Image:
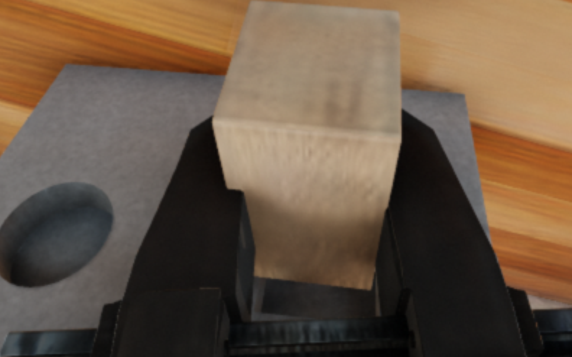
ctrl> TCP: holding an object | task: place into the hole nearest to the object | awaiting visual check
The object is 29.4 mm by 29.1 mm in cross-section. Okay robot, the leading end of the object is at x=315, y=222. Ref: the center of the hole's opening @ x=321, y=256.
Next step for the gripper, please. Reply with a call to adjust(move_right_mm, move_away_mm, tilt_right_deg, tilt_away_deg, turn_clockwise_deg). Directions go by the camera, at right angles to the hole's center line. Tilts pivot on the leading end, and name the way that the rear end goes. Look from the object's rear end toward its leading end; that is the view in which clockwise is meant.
adjust(1.8, -2.0, 0, 5, -1)
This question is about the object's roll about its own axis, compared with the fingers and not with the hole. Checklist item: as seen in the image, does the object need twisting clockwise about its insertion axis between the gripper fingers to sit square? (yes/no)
No
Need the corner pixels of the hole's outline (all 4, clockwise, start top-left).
x=274, y=199, x=379, y=208, x=379, y=325, x=253, y=312
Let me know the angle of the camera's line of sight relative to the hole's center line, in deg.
27°
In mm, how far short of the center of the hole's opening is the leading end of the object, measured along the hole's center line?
12.5 mm
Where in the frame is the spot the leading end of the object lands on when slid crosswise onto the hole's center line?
x=322, y=230
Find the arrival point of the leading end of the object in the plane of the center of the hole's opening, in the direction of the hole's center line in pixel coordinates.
x=315, y=248
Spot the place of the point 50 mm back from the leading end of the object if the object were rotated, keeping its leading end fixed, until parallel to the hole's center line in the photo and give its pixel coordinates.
x=317, y=81
